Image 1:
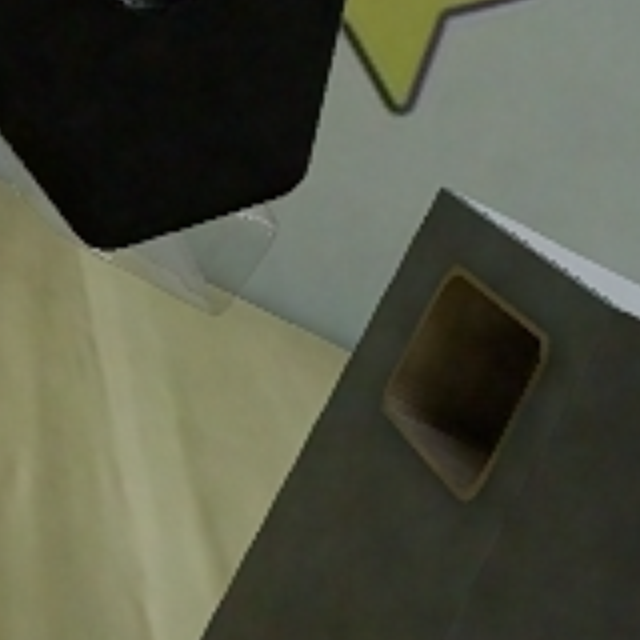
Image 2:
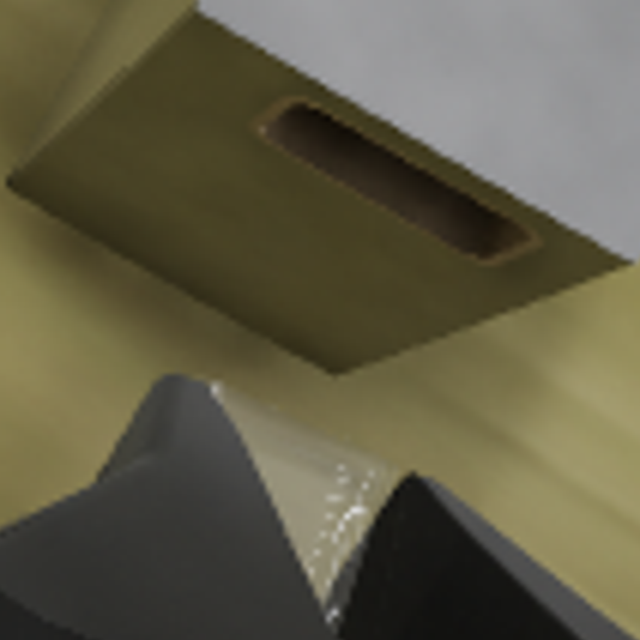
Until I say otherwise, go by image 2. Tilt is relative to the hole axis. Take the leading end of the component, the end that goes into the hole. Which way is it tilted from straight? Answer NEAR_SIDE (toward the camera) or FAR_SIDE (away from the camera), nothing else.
FAR_SIDE
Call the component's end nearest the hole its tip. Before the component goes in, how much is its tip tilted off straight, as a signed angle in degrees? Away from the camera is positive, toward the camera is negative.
+1.7°
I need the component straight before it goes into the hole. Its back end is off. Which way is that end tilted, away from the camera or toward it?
Toward the camera.
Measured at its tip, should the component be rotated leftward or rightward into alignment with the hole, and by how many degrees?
Rightward, 7.5°
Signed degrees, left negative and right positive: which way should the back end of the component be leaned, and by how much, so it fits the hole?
-7.5°
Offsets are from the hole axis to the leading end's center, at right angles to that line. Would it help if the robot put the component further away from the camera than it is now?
Yes
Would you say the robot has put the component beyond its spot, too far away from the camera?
No
